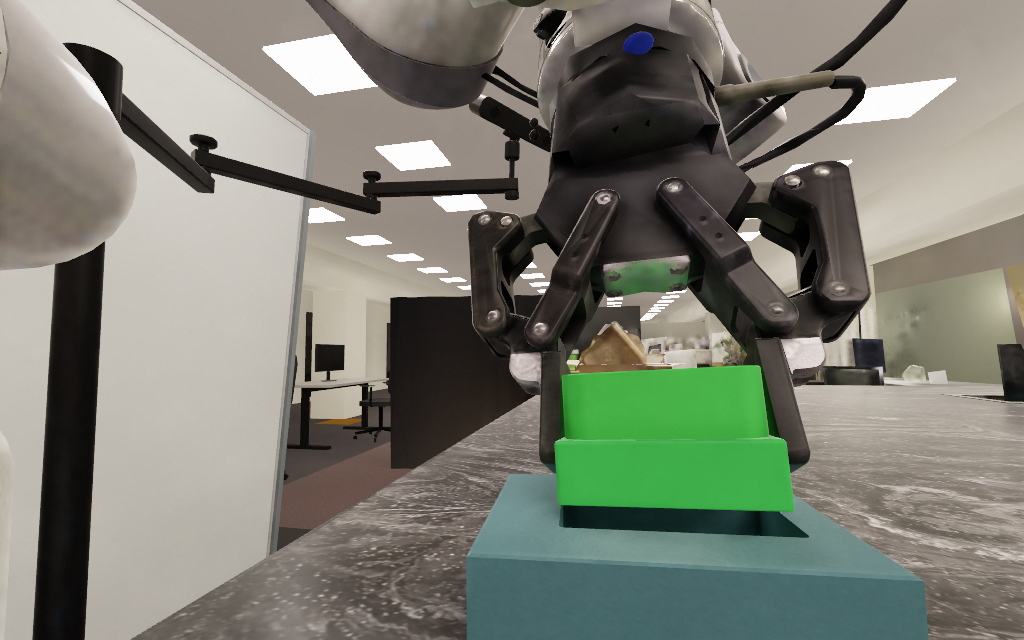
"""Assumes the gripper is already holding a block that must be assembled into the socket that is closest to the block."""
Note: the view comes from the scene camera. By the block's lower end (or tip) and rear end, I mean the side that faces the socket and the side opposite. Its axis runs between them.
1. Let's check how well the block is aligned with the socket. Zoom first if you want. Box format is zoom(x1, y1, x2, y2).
zoom(440, 150, 930, 640)
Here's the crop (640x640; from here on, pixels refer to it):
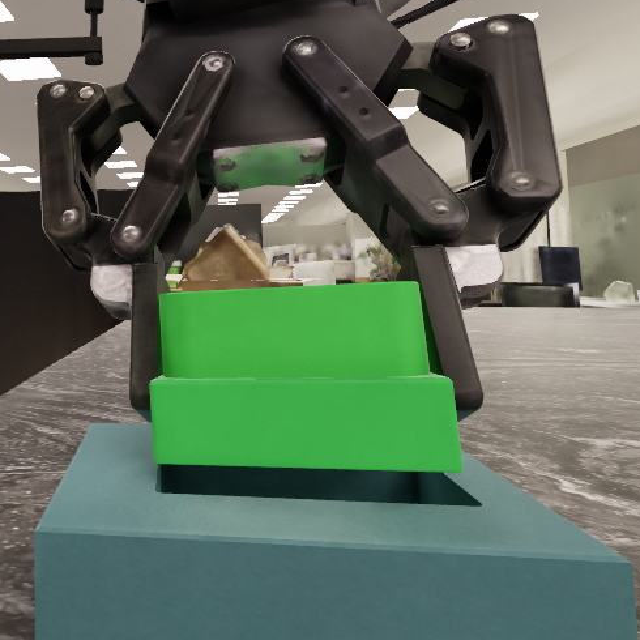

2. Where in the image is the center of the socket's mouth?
(297, 470)

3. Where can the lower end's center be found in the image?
(294, 451)

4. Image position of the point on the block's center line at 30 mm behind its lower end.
(283, 324)

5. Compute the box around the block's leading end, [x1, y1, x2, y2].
[153, 436, 465, 473]

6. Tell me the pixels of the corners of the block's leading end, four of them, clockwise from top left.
(172, 436), (424, 441), (465, 473), (153, 463)

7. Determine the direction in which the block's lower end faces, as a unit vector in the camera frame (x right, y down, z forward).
[0.04, 0.98, -0.17]

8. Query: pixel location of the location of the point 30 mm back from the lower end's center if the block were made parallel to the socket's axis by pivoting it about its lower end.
(290, 325)

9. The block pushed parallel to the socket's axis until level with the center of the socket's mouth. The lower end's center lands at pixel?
(295, 472)

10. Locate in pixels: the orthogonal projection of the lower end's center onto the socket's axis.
(296, 449)

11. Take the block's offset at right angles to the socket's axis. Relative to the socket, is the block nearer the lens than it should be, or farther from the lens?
Nearer

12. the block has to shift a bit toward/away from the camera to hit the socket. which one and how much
away, 2.0 mm

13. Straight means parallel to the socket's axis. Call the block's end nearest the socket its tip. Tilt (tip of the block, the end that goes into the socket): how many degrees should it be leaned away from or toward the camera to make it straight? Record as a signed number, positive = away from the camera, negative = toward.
5°

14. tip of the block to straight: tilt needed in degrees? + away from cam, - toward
+5°

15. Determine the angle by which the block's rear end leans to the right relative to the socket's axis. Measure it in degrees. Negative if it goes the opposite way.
-3

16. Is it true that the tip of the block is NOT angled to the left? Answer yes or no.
yes

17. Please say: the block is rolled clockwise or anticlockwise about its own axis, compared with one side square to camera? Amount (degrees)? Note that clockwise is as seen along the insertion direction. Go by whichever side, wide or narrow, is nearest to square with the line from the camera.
anticlockwise, 2°

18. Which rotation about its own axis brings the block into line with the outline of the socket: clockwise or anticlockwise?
anticlockwise
